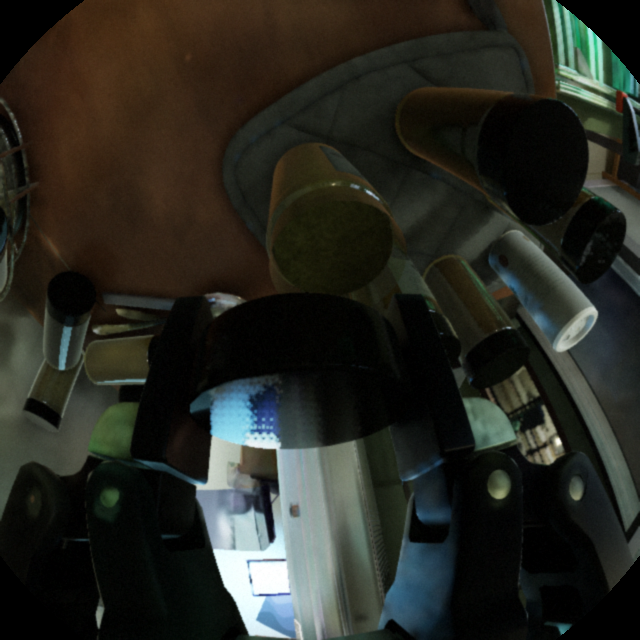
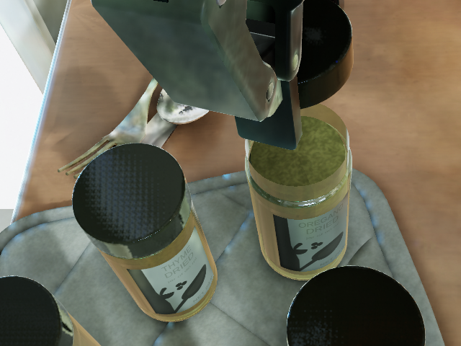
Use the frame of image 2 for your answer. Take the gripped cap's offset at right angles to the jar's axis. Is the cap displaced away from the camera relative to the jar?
Yes
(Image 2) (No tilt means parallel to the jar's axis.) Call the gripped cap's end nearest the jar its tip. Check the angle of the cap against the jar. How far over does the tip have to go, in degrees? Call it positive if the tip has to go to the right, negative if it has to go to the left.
-3°
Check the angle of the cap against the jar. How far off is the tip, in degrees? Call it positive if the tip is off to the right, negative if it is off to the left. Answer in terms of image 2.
+3°
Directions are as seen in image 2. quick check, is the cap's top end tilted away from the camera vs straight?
yes
